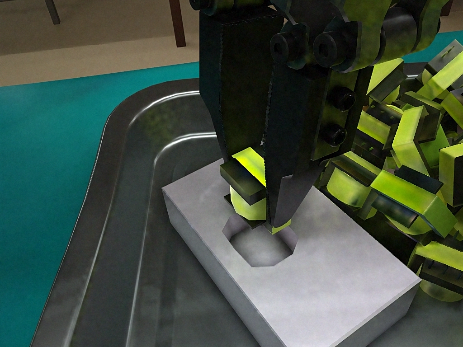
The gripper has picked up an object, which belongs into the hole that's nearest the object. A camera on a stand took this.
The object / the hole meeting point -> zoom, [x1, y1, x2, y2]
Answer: [200, 110, 350, 260]
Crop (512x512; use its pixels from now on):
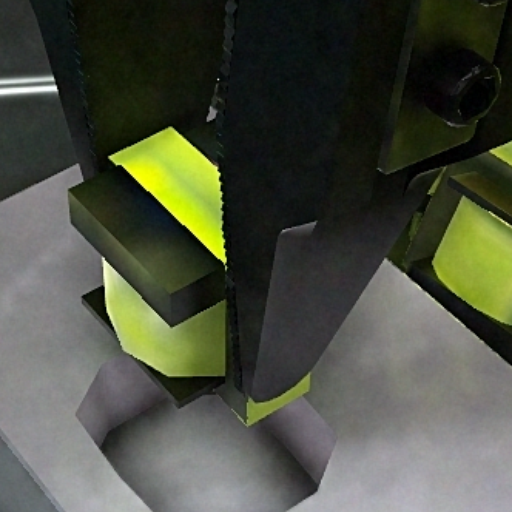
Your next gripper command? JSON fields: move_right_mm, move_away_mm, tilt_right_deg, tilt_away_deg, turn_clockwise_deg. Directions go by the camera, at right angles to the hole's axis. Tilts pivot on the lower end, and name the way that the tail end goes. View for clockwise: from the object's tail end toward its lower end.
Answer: {"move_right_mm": -0.2, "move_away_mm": -8.8, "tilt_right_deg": -1, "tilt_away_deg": -1, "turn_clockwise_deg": 0}
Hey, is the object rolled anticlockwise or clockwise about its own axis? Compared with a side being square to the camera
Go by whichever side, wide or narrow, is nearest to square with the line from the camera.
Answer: Anticlockwise
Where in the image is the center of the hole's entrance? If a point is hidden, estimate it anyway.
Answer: [204, 425]
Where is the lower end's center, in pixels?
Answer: [204, 332]
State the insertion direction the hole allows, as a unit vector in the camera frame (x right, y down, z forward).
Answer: [0.06, 0.71, 0.70]
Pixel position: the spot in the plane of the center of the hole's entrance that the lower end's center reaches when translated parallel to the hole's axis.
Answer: [205, 357]
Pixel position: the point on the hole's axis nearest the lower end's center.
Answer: [204, 401]
